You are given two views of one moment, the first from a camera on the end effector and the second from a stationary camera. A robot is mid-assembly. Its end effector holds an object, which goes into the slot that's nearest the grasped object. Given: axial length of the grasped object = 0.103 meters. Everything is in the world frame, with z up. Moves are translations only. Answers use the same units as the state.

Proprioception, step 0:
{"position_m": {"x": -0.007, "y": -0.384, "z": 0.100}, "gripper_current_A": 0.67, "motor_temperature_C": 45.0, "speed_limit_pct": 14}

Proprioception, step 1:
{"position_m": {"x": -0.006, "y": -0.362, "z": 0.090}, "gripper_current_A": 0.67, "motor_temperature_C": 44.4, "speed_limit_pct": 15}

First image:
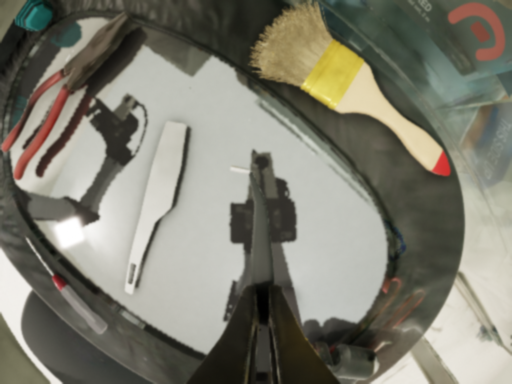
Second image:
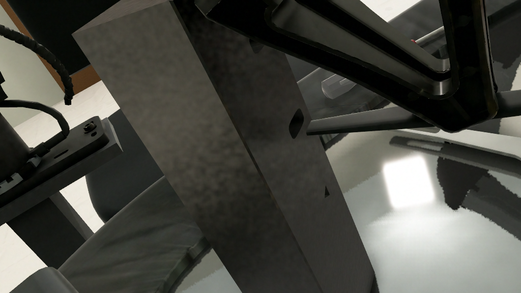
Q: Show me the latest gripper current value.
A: 0.67 A
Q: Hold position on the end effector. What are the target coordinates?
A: {"x": -0.006, "y": -0.362, "z": 0.090}
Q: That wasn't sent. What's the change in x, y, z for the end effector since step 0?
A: {"x": 0.001, "y": 0.022, "z": -0.010}
